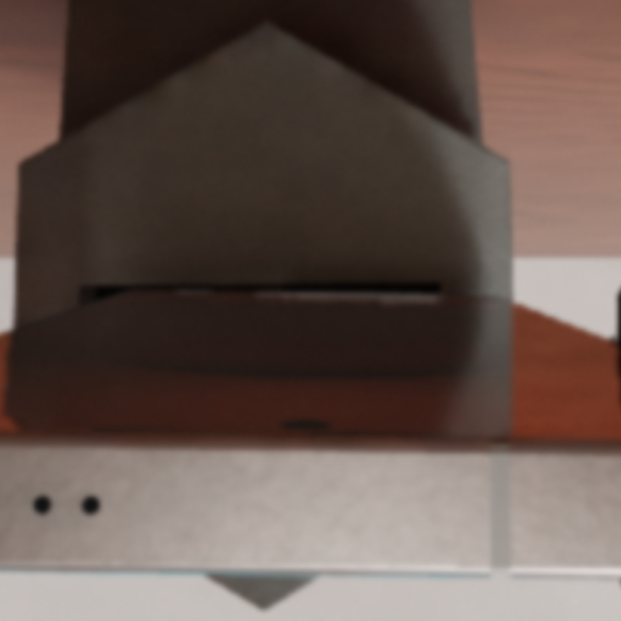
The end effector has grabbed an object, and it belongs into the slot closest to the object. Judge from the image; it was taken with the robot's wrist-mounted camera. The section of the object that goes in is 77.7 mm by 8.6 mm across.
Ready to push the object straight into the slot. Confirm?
No. Swing the object's back end 3° toward the bottom of the picture, pivoting on its leading end. Move the object 10.2 mm to the left. Then push it straight in.
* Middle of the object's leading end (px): (313, 312)
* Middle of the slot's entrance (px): (265, 307)
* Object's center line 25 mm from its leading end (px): (312, 323)
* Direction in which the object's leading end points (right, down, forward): [-0.02, 0.18, 0.98]
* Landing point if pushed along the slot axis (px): (313, 309)
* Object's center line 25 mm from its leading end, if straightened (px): (313, 331)
